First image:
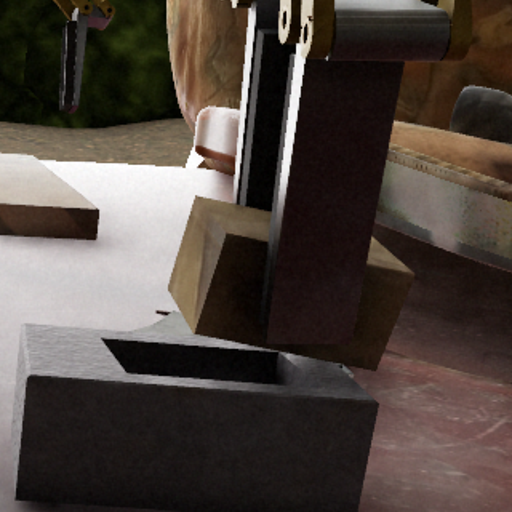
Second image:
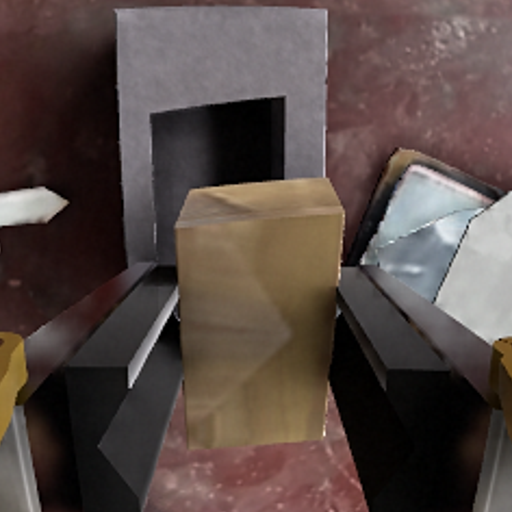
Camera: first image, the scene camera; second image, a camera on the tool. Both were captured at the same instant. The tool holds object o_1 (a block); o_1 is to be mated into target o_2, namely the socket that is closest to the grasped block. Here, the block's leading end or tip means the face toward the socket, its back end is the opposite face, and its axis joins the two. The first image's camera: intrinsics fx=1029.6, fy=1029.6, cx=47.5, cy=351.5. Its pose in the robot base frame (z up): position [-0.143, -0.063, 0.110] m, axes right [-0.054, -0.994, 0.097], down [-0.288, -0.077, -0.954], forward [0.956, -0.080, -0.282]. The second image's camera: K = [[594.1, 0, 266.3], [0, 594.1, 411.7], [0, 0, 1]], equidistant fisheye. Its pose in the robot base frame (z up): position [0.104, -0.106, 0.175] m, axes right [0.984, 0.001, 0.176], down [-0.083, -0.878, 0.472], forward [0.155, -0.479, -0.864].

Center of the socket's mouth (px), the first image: [207, 362]
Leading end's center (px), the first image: [267, 328]
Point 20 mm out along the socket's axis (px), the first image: [218, 289]
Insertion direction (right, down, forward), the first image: [-0.10, 0.95, 0.28]
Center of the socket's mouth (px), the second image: [219, 209]
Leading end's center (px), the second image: [256, 285]
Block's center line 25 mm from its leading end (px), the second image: [256, 335]
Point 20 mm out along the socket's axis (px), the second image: [229, 224]
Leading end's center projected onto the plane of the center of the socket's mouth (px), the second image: [251, 276]
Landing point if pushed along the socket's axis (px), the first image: [262, 358]
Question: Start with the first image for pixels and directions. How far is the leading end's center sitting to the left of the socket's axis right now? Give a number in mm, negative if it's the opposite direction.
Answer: -14.4
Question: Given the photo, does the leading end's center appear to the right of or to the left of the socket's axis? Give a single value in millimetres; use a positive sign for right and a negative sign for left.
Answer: 14.4
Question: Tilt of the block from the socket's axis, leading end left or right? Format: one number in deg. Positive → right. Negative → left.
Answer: -9
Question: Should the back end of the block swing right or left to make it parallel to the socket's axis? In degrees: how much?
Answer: Left, 9 deg
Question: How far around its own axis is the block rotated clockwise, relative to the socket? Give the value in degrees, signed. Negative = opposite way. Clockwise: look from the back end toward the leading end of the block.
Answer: 1
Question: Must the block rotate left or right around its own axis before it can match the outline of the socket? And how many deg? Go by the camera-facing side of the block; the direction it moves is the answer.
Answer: Right, 1 deg
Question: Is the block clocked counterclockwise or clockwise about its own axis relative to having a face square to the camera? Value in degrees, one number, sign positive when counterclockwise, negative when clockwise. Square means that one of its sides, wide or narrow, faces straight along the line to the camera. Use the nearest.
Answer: 19
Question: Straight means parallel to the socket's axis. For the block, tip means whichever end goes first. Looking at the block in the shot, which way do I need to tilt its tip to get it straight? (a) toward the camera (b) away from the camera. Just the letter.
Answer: a
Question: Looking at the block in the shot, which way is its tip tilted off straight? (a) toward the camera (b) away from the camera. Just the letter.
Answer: b
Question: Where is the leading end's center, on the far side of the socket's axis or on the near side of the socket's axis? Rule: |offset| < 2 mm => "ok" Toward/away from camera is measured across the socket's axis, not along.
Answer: Far side
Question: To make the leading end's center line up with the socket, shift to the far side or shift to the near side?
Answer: Near side
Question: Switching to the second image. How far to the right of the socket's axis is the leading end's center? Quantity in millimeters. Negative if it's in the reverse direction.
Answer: 7.4
